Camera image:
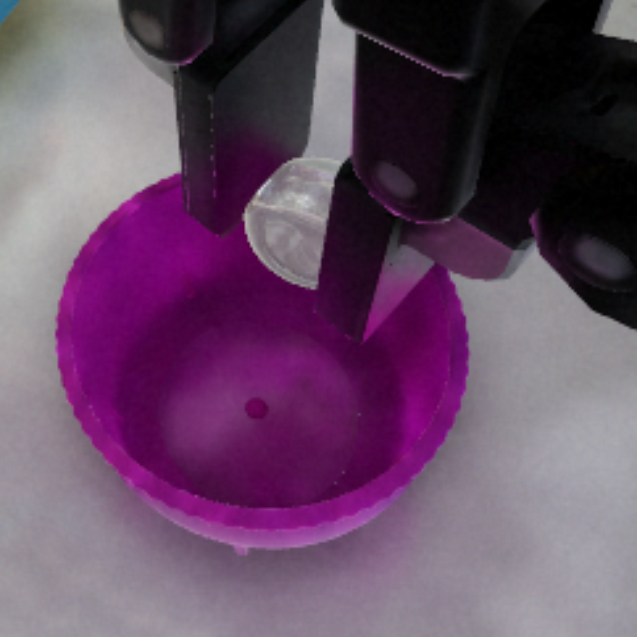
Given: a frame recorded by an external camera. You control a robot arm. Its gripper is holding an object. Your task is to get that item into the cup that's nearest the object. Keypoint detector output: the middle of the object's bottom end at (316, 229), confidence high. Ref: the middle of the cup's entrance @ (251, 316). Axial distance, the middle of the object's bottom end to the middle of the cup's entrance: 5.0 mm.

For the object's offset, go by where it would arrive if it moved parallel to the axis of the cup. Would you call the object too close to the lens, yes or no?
No
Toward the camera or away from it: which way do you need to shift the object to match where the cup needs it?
Toward
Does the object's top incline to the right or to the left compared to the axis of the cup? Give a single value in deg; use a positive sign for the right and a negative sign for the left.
2
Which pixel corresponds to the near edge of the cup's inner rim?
(247, 507)
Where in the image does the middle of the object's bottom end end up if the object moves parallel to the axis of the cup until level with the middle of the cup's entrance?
(316, 247)
